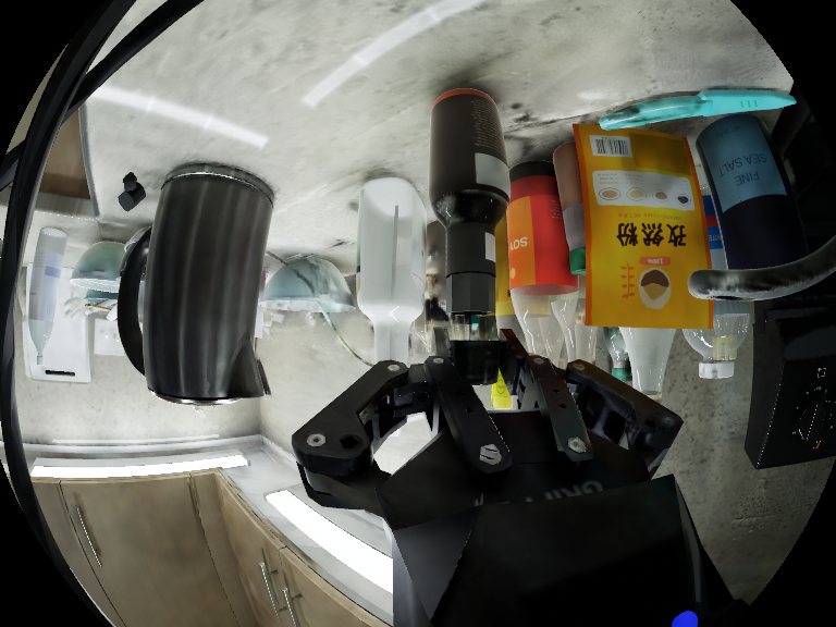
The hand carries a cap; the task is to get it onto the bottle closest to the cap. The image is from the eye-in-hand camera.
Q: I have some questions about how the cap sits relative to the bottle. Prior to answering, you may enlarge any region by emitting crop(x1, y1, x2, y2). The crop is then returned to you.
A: crop(430, 300, 540, 410)
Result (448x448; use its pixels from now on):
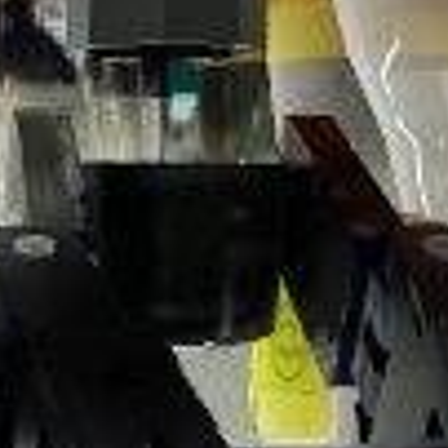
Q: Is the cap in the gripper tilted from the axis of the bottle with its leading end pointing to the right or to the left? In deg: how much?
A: 0°
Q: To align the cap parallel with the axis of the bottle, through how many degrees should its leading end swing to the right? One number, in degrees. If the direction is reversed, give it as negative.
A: 0
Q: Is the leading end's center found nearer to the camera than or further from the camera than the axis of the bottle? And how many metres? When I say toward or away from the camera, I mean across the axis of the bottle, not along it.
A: Unclear from this view: somewhere between 0.0220 m nearer and 0.0060 m further. I'd look again from closer, or from another side.
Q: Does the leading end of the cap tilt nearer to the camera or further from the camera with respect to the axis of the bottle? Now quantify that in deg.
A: 1° nearer
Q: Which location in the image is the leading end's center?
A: (166, 161)
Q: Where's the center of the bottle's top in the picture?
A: (167, 52)
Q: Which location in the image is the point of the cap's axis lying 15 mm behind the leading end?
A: (164, 267)
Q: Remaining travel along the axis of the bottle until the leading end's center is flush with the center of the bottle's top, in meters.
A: 0.0153 m
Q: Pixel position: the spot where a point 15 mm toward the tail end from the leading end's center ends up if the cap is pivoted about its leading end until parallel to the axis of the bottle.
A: (165, 267)
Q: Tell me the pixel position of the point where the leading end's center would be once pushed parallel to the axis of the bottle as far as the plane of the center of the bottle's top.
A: (166, 52)
